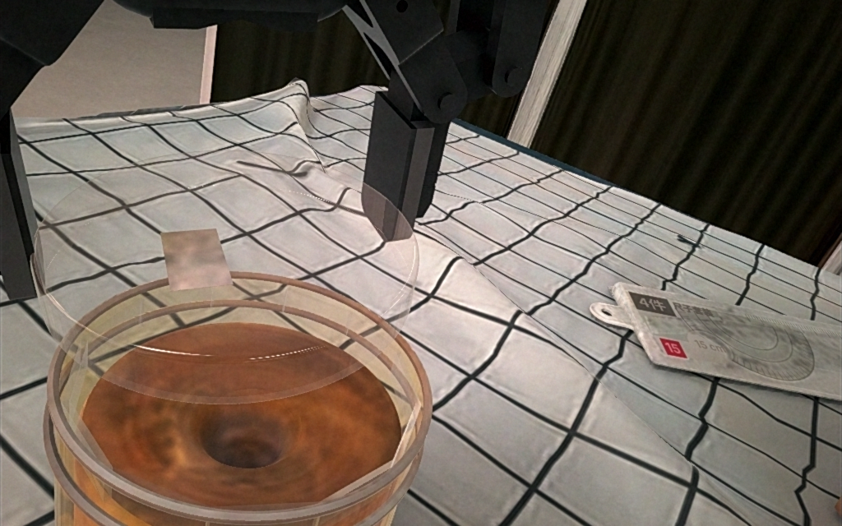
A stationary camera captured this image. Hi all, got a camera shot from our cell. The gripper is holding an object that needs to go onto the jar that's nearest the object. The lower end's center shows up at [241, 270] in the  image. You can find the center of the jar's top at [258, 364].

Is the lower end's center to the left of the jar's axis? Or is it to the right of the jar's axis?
left

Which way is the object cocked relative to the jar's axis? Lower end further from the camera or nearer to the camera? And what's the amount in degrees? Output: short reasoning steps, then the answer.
If it were straight, the object would be seen about 59° from end-on
It's seen about 53° from end-on
Its upper end leans 59 - 53 = 6° nearer to the camera, so its lower end points further from the camera
Answer: 6 degrees further

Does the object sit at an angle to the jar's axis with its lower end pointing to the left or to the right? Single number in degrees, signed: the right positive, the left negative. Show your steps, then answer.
Lower end at [241, 270]
10 mm back along its center line: [241, 237]
If it were straight, that would be at [246, 235]
The difference has a component of 4.9 px to the left
At about 4.36 px/mm, that's 4.9 / 4.36 = 1.1 mm
Its upper end leans asin(1.1 / 10) = 6° that way, so its lower end points to the right
Answer: 6

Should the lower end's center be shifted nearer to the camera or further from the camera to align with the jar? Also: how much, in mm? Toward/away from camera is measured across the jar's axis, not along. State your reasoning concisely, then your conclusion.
Lower end at [241, 270], jar at [258, 364]
Gap along the axis ≈ 11.8 mm
Pushed straight on, it lands at [235, 310]
Its miss has a component of 51.0 px further from the camera
Scale that way ≈ 2.48 px/mm
Offset = 51.0 / 2.48 = 20.6 mm
Answer: 20.6 mm nearer
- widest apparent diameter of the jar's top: 388 px
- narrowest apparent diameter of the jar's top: 245 px
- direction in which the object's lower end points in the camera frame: [-0.17, 0.80, 0.57]
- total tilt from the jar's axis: 9 degrees
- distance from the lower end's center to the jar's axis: 21.8 mm
